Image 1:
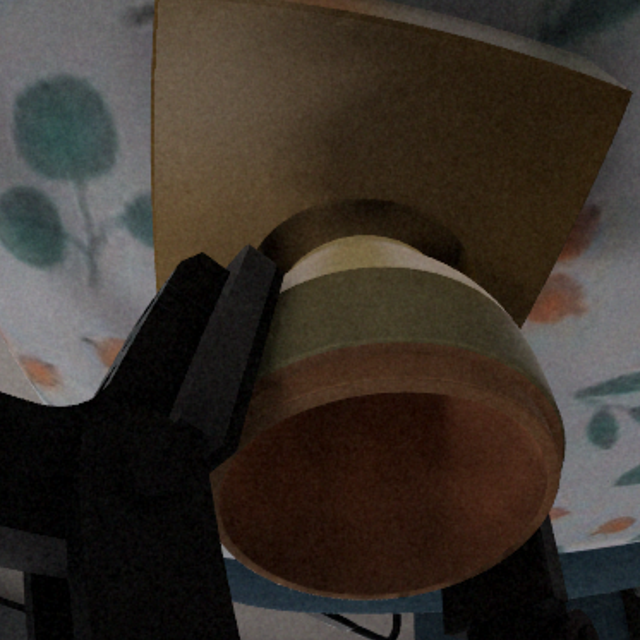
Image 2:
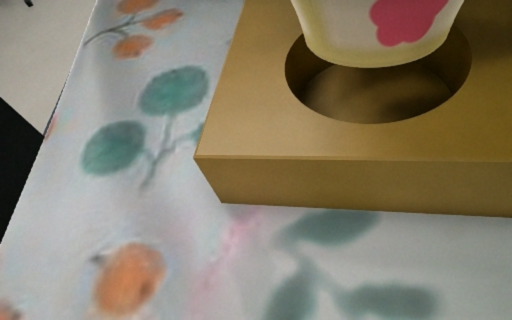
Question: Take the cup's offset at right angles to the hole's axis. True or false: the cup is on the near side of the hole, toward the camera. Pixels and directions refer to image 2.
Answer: False
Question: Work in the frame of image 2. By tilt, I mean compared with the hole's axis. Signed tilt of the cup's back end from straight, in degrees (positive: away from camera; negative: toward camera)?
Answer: +12°
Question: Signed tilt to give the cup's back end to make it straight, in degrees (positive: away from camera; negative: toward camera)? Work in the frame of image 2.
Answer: -12°
